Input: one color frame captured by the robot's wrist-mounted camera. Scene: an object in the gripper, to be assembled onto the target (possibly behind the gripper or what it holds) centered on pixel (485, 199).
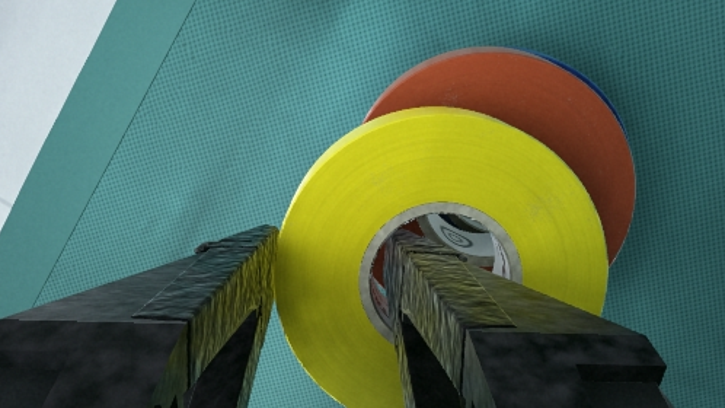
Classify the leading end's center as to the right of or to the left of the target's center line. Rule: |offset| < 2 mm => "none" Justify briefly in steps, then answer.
Leading end at (432, 257), target at (485, 199)
Gap along the axis ≈ 8.4 mm
Pushed straight on, it lands at (432, 246)
Its miss has a component of 58.6 px to the left
Scale that way ≈ 3.84 px/mm
Offset = 58.6 / 3.84 = 15.3 mm
Final answer: left

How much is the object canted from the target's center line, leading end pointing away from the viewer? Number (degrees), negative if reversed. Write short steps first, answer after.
If it were straight, the object would be seen about 21° from end-on
It's seen about 18° from end-on
Its tail end leans 21 - 18 = 3° toward the viewer, so its leading end points away from the viewer
Final answer: 3

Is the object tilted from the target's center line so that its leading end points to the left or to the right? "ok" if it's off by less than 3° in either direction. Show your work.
Leading end at (432, 257)
10 mm back along its center line: (436, 269)
If it were straight, that would be at (432, 272)
The difference has a component of 4.7 px to the right
At about 4.17 px/mm, that's 4.7 / 4.17 = 1.1 mm
Its tail end leans asin(1.1 / 10) = 6° that way, so its leading end points to the left
Final answer: left

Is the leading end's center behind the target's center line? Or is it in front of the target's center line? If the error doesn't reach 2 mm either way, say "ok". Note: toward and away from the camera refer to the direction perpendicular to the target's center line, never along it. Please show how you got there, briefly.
Leading end at (432, 257), target at (485, 199)
Gap along the axis ≈ 8.4 mm
Pushed straight on, it lands at (432, 246)
Its miss has a component of 40.7 px away from the viewer
Scale that way ≈ 3.61 px/mm
Offset = 40.7 / 3.61 = 11.3 mm
Final answer: behind
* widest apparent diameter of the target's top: 294 px
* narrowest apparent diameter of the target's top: 276 px
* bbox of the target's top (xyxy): [342, 51, 636, 331]
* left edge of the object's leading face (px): (283, 277)
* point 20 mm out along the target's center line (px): (492, 224)
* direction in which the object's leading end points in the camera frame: [0.00, -0.21, 0.98]
